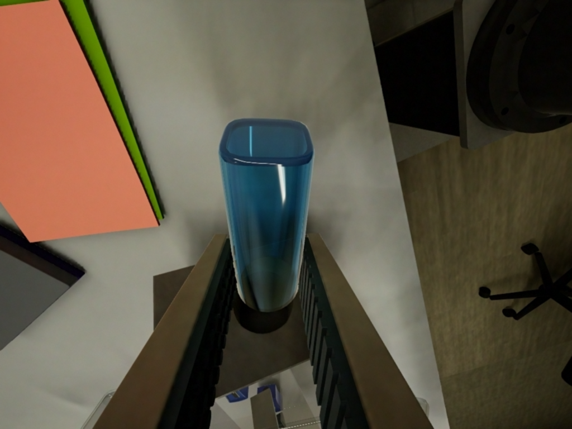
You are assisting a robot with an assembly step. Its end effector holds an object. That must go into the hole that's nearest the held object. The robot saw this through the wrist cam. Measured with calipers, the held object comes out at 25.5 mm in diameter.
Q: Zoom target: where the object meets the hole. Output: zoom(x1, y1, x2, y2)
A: zoom(90, 70, 370, 350)
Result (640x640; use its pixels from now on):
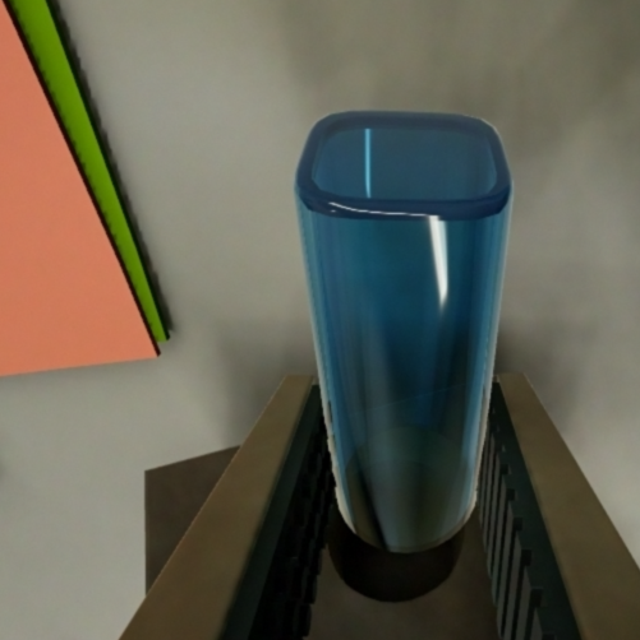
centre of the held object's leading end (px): [407, 481]
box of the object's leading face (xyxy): [336, 422, 477, 553]
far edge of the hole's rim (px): [396, 458]
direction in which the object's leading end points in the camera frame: [-0.05, 0.71, 0.71]
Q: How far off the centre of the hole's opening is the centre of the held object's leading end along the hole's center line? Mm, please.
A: Can't tell exactly when looking along the axis: roughly 15 to 27 mm. A side view would help.
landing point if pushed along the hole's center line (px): [407, 511]
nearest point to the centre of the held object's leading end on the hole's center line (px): [395, 497]
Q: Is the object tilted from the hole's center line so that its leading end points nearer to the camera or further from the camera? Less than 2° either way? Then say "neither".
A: nearer
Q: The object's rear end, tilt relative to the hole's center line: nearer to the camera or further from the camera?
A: further
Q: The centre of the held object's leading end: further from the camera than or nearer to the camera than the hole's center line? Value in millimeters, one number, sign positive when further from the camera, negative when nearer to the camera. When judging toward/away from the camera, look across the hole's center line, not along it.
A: 2.8
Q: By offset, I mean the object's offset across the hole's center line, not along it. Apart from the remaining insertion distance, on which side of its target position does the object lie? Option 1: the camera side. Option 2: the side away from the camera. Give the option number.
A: 2
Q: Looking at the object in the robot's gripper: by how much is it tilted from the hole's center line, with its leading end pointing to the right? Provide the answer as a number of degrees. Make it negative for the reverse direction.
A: 0.3
